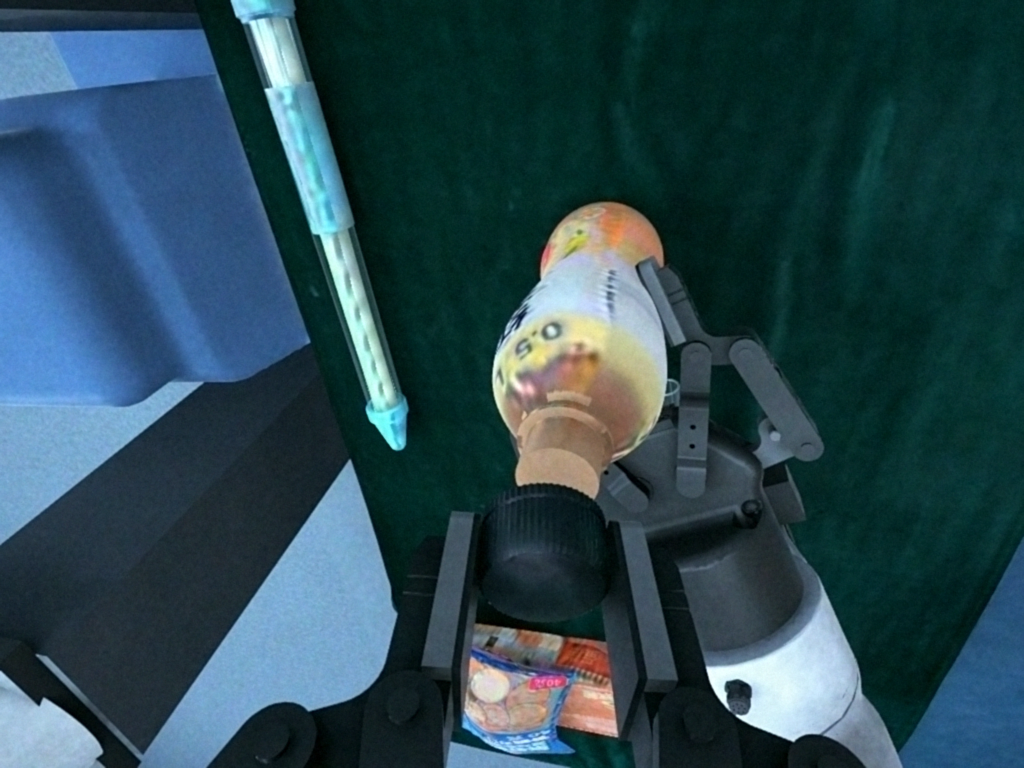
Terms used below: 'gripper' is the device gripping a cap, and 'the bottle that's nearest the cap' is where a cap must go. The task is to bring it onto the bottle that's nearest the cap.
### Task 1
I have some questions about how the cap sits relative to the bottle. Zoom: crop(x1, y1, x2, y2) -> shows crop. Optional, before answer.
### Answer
crop(420, 290, 800, 670)
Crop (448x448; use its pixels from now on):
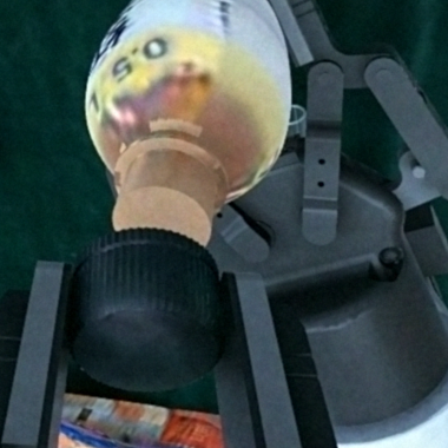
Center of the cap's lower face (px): (144, 277)
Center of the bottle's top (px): (160, 225)
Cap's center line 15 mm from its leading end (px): (145, 343)
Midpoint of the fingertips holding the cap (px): (144, 324)
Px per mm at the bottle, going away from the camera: 2.9
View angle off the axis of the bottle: 44°
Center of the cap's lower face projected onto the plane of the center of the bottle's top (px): (164, 190)

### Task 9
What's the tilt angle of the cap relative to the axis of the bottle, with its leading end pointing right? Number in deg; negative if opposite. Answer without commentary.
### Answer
-10

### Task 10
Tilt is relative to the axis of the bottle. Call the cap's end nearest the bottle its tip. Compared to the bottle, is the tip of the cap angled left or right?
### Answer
Left.

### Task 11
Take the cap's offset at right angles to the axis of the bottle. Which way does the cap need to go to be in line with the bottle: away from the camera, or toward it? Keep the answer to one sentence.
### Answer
It needs to go away from the camera.

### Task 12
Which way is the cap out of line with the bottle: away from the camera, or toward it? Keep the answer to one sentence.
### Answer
It is out of line toward the camera.

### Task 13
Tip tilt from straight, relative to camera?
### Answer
2° toward the camera.

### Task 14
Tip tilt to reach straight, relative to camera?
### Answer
2° away from the camera.
